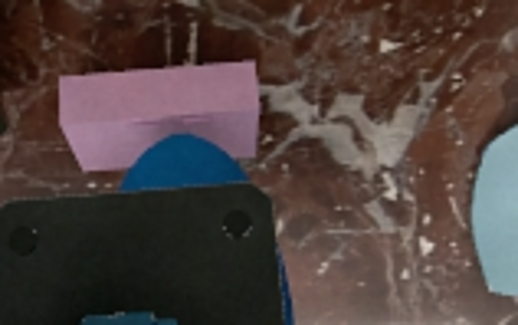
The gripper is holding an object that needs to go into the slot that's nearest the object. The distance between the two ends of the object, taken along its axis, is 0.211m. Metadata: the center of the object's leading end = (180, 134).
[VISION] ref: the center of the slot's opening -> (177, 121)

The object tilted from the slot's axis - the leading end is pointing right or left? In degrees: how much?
right, 0.6°
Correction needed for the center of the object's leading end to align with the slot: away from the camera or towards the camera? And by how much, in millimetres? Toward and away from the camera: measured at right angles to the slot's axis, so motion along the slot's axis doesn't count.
Hard to tell from this view: probably between 5 mm towards and 5 mm away. I'd look again from closer, or from another side.
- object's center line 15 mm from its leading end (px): (183, 174)
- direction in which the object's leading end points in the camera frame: [-0.08, -0.94, 0.32]
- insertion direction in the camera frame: [-0.09, -0.95, 0.31]
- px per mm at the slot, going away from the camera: 1.4
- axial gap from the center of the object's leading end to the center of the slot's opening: 5 mm
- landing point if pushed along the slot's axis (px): (179, 121)
